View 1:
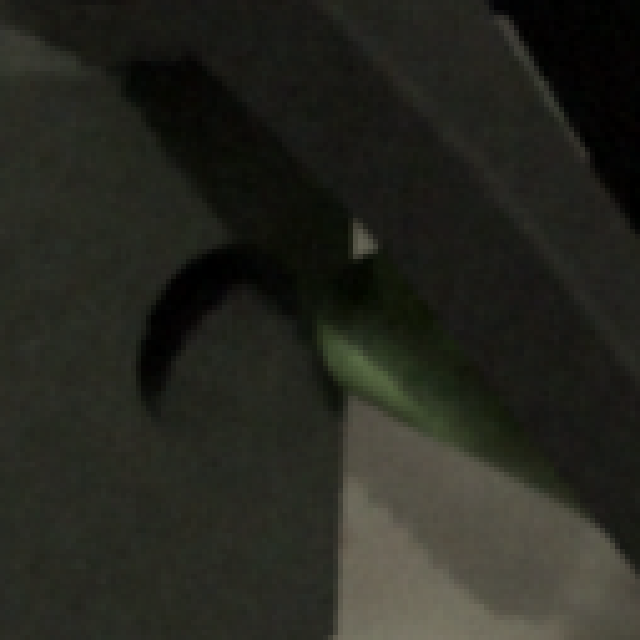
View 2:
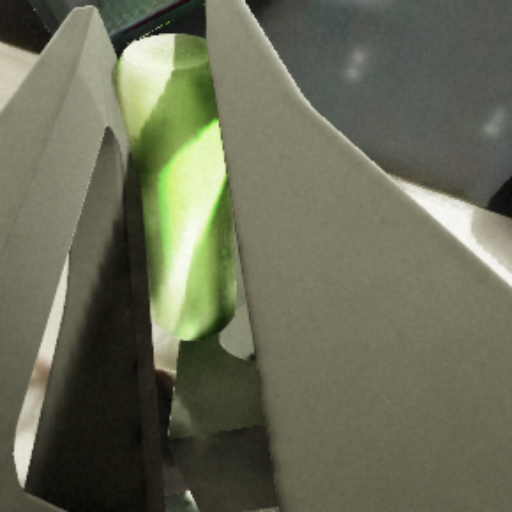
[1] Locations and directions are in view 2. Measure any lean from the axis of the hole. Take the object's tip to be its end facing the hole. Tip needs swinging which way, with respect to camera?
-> Toward the camera.
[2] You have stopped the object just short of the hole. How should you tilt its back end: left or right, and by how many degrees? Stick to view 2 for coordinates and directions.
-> Left, 12°
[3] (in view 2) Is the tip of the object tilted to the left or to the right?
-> The tip is tilted to the left.
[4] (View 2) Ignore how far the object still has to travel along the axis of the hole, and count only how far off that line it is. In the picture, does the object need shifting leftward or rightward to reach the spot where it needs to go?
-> It needs shifting rightward.
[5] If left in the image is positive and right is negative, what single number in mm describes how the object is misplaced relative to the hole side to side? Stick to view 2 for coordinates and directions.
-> +11 mm
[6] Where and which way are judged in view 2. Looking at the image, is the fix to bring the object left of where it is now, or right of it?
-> The fix is to bring it right.
